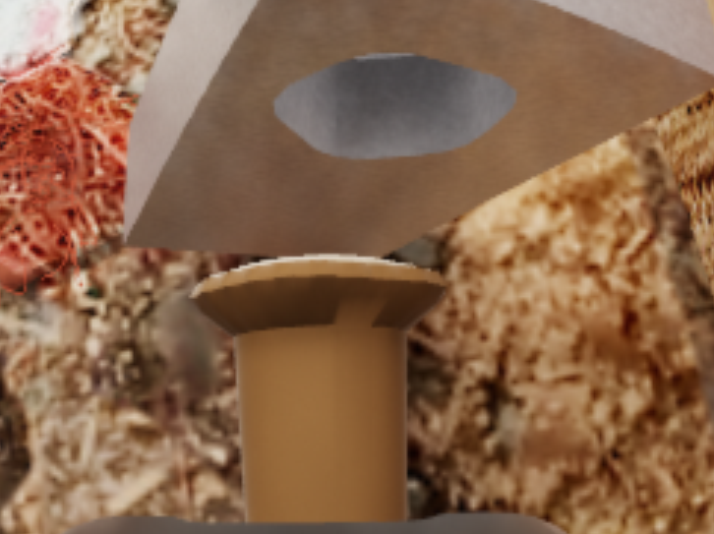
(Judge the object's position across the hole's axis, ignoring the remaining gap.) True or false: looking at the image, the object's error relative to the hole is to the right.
False
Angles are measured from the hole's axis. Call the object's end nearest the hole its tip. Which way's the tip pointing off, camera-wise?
Toward the camera.
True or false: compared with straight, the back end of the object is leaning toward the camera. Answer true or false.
false
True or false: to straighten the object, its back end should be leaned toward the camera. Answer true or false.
true
